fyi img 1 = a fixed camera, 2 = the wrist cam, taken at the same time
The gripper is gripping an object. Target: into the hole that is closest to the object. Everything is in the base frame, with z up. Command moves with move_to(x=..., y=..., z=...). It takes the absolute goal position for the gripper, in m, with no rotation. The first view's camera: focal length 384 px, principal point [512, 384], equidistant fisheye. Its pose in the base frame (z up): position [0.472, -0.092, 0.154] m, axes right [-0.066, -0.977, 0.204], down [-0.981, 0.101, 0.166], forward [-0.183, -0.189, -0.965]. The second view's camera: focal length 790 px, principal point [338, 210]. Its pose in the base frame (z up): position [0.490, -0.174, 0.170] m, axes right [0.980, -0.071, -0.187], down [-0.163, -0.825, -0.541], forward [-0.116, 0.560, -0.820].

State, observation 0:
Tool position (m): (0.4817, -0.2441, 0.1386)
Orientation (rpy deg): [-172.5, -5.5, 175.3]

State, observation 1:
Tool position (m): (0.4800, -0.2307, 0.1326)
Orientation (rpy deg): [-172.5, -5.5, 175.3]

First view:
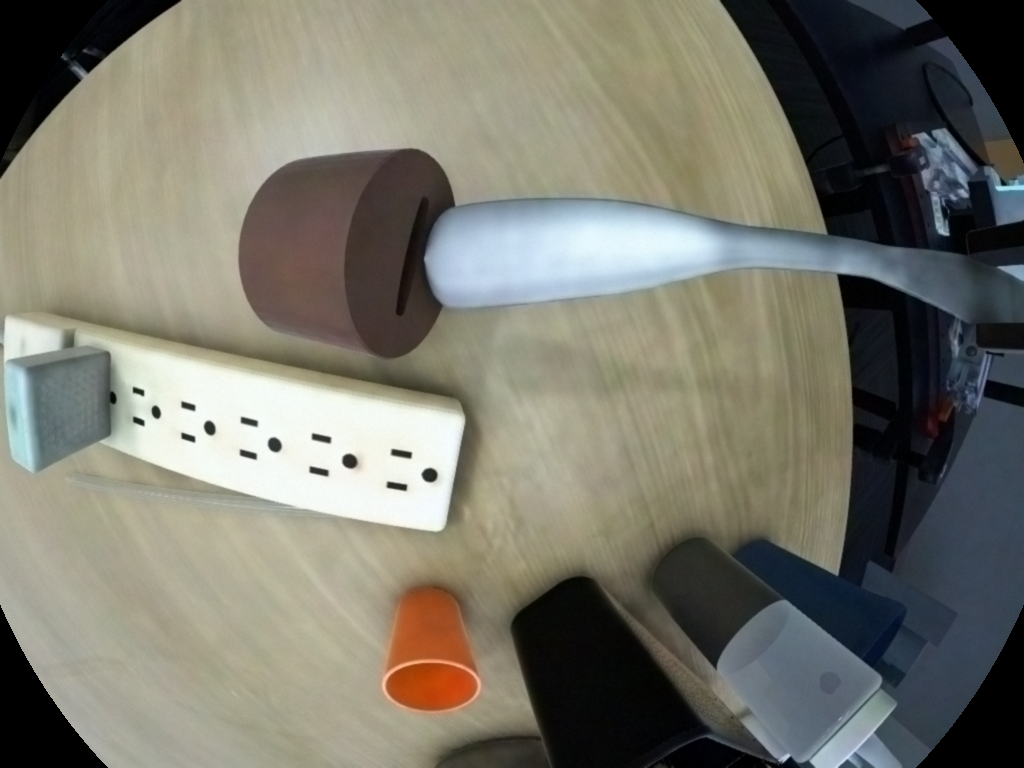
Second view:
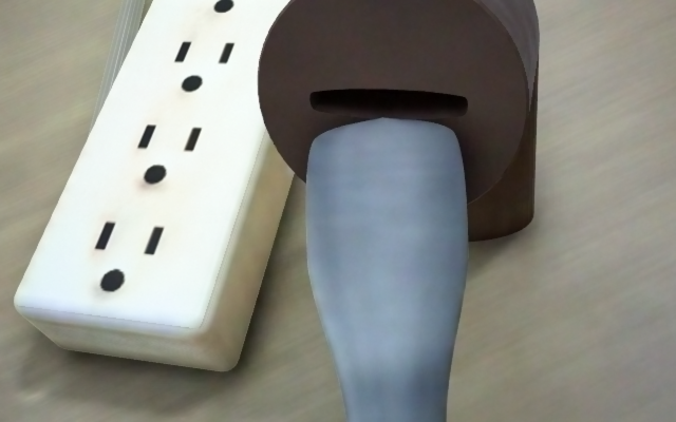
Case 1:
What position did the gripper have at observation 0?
(0.4817, -0.2441, 0.1386)
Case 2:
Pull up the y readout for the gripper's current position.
-0.2307
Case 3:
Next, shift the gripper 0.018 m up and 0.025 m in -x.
move_to(x=0.4550, y=-0.2307, z=0.1506)
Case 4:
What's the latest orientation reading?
[-172.5, -5.5, 175.3]
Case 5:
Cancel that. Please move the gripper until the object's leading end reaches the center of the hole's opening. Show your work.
Now at (0.4800, -0.2307, 0.1326)
Move by (0.0009, 0.0027, 0.0009)
x: 0.4800 + 0.0009 = 0.4809
y: -0.2307 + 0.0027 = -0.2280
z: 0.1326 + 0.0009 = 0.1335
Final answer: move_to(x=0.4809, y=-0.2280, z=0.1335)
